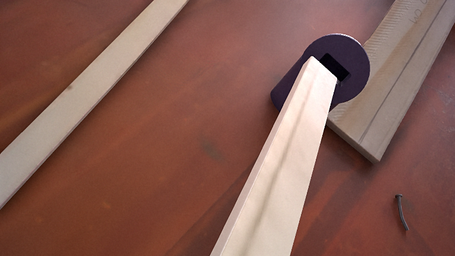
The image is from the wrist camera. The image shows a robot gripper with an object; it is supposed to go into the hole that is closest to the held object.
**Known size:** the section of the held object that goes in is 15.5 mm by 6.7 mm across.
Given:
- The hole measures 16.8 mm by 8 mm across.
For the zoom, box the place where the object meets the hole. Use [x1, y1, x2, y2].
[260, 40, 370, 150]
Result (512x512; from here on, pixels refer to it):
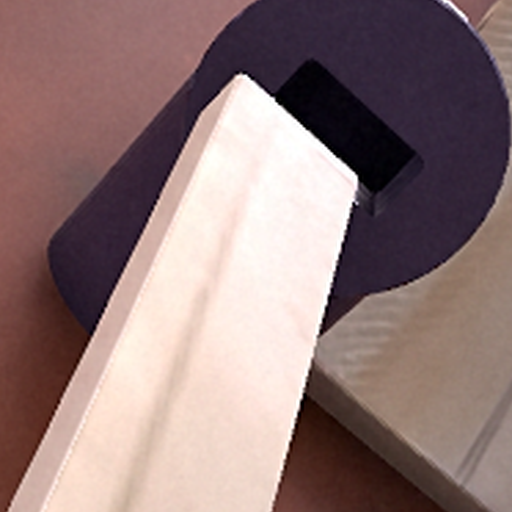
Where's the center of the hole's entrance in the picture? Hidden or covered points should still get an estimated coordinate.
[342, 137]
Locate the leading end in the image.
[279, 146]
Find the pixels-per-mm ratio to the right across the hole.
9.8
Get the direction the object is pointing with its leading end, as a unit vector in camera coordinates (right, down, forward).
[0.29, -0.40, 0.87]
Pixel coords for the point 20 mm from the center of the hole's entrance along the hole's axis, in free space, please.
[338, 157]
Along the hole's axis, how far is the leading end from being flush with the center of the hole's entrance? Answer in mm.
Can't tell exactly from nearly end-on: about 4 to 28 mm. A look from the side would settle it.
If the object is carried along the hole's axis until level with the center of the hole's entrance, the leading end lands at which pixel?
[290, 125]
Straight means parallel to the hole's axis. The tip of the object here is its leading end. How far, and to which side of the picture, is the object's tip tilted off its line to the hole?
3.0° to the right
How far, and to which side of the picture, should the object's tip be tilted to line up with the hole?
3.0° to the left
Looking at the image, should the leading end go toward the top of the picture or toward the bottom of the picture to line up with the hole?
Down
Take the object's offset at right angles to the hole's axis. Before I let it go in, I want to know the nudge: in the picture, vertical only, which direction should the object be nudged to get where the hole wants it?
Down
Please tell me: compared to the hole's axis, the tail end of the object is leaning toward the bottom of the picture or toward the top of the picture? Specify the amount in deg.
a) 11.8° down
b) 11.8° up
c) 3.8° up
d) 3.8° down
a
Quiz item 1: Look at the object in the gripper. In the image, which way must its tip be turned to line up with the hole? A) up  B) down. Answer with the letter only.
B
